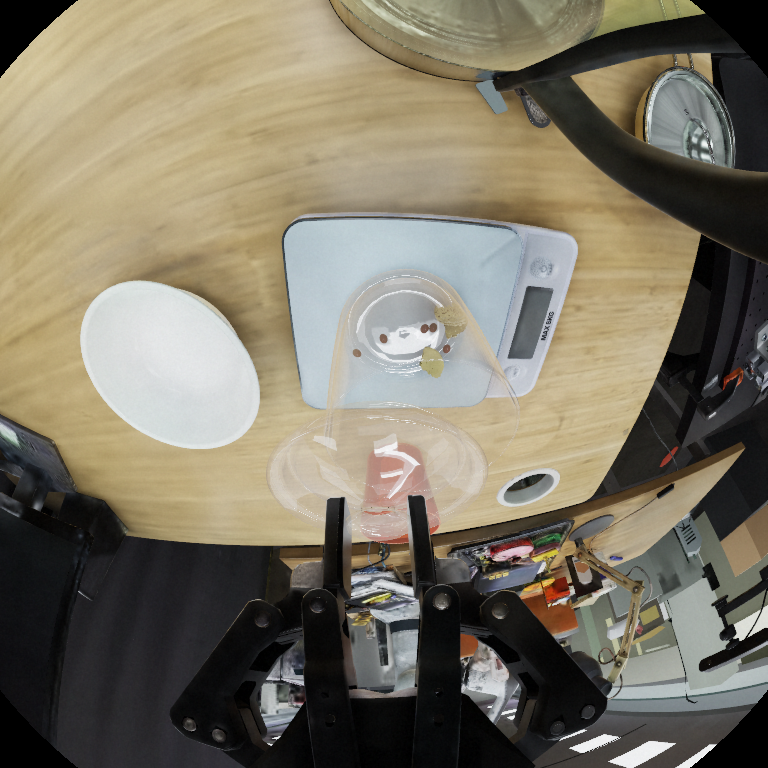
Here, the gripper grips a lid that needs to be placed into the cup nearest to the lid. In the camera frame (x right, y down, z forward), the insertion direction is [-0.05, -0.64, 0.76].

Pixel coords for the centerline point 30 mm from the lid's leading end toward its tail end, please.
(378, 527)

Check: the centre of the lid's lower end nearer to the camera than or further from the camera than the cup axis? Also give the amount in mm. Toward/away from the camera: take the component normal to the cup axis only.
further, 5.6 mm

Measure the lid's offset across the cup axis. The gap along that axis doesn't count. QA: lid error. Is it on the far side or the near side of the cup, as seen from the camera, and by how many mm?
Far side, 5.6 mm

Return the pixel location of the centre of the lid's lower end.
(376, 465)

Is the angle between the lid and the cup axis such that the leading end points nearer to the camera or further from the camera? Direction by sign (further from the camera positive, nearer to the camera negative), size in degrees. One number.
0

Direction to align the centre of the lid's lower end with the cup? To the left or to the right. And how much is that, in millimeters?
right, 22.1 mm

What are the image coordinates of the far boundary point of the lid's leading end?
(386, 508)

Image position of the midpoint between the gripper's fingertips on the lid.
(378, 507)

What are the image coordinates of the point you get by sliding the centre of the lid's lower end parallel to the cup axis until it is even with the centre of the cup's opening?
(376, 453)

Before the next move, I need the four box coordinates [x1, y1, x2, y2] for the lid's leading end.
[286, 399, 466, 508]

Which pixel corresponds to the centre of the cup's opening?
(424, 439)

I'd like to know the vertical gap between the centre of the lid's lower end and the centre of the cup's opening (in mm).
7.2 mm

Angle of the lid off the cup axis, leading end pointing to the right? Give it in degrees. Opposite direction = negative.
1

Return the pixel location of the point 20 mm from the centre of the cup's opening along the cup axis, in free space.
(431, 477)

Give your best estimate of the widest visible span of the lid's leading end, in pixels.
181 px

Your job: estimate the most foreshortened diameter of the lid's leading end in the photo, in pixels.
109 px

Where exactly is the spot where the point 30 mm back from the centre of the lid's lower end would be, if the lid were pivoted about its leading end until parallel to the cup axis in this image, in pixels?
(380, 527)

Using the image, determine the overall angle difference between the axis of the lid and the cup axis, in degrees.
1°
